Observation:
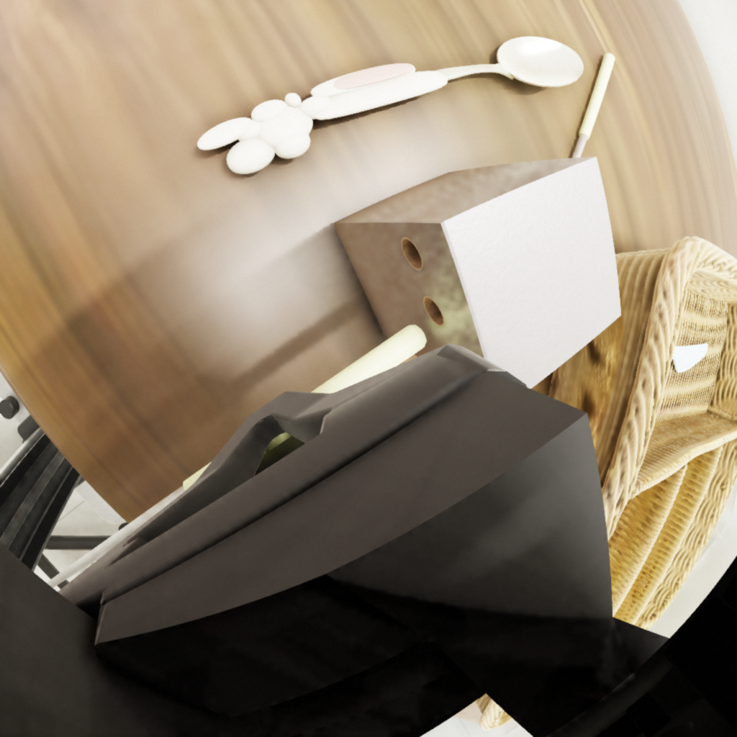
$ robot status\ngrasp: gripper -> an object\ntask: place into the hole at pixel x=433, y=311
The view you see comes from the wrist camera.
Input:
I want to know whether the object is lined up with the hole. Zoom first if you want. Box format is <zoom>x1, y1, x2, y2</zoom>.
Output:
<zoom>300, 240, 460, 400</zoom>
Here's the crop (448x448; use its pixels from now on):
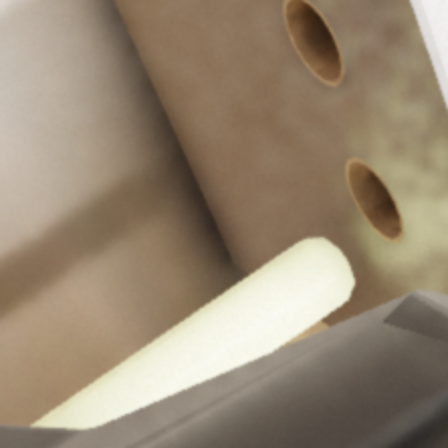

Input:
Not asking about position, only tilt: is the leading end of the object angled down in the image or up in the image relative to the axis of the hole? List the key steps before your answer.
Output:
Leading end at [342, 258]
20 mm back along its center line: [170, 374]
If it were straight, that would be at [165, 364]
The difference has a component of 12.0 px down in the image
At about 10.64 px/mm, that's 12.0 / 10.64 = 1.1 mm
Its back end leans asin(1.1 / 20) = 3° that way, so its leading end points up in the image
=> Up

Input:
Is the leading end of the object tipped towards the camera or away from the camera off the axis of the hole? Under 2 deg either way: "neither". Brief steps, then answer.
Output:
If it were straight, the object would be seen about 71° from end-on
It's seen about 77° from end-on
Its back end leans 77 - 71 = 6° away from the camera, so its leading end points towards the camera
=> Towards

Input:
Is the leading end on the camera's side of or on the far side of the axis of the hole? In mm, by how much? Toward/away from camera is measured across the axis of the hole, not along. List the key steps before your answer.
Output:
Leading end at [342, 258], hole at [374, 200]
Gap along the axis ≈ 2.9 mm
Pushed straight in, it lands at [365, 244]
Its miss has a component of 29.8 px away from the camera
Scale that way ≈ 3.79 px/mm
Offset = 29.8 / 3.79 = 7.9 mm
=> Far side, 7.9 mm

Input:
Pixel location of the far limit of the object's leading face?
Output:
[334, 262]

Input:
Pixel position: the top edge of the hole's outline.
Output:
[351, 163]

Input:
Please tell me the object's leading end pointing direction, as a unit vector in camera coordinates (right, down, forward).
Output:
[0.83, -0.56, 0.06]

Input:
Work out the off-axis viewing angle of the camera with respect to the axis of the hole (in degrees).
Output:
68 deg

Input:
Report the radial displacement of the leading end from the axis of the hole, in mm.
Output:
8.5 mm
